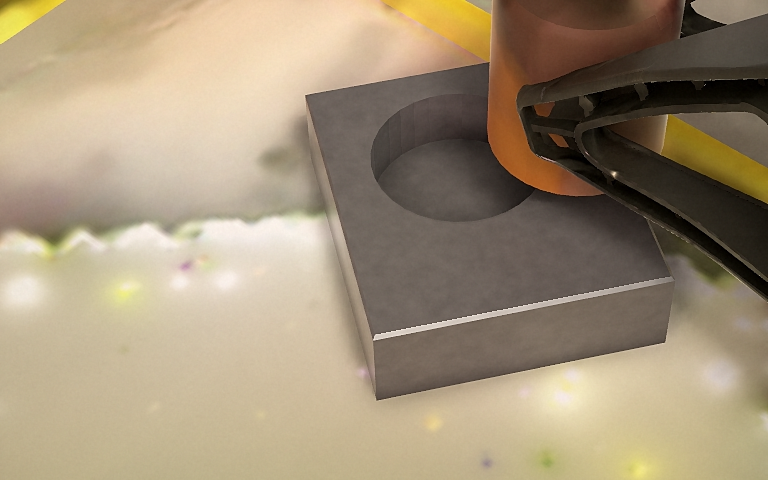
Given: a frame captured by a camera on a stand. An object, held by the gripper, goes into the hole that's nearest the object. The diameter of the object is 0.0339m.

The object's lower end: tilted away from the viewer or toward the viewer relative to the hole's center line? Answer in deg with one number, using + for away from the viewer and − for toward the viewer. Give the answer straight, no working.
-1

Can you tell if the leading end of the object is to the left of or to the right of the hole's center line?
Right

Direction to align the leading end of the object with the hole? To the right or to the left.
Left
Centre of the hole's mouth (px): (458, 155)
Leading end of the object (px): (575, 131)
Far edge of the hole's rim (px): (463, 93)
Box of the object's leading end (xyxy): [487, 71, 663, 196]
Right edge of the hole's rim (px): (546, 159)
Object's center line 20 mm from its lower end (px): (582, 54)
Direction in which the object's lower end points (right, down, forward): [0.02, 0.66, 0.75]
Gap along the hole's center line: 7 mm
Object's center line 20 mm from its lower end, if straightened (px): (581, 55)
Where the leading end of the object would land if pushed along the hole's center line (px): (573, 157)
